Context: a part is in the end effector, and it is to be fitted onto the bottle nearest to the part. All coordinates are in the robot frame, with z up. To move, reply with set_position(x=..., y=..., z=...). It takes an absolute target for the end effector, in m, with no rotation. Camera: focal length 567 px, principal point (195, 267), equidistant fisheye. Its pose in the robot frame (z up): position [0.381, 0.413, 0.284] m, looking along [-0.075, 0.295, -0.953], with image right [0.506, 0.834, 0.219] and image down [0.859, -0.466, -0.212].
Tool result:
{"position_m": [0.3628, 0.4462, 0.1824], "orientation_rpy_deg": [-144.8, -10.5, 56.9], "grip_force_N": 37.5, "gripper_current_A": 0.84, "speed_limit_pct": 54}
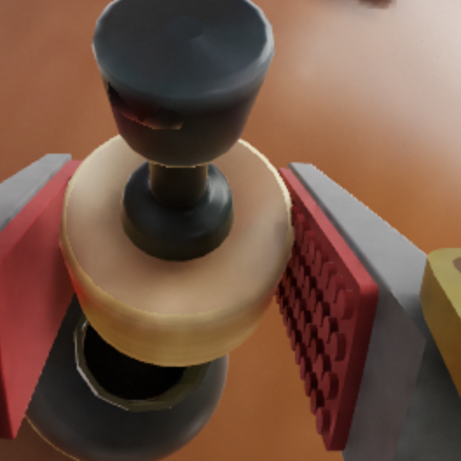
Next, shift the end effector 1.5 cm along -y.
set_position(x=0.3628, y=0.4312, z=0.1824)
